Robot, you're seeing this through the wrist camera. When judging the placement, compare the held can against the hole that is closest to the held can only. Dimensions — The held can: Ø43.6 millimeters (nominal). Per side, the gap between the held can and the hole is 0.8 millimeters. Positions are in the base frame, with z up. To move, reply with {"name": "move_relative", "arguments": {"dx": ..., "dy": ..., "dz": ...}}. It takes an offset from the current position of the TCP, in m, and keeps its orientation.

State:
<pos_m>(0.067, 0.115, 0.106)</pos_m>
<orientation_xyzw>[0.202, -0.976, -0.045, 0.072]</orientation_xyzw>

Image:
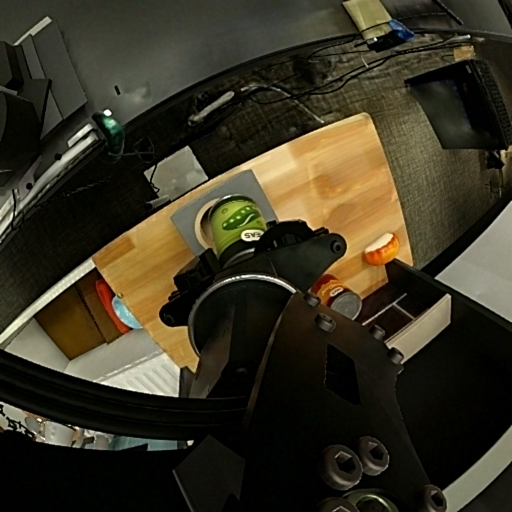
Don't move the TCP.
{"name": "move_relative", "arguments": {"dx": 0.000, "dy": 0.000, "dz": 0.000}}
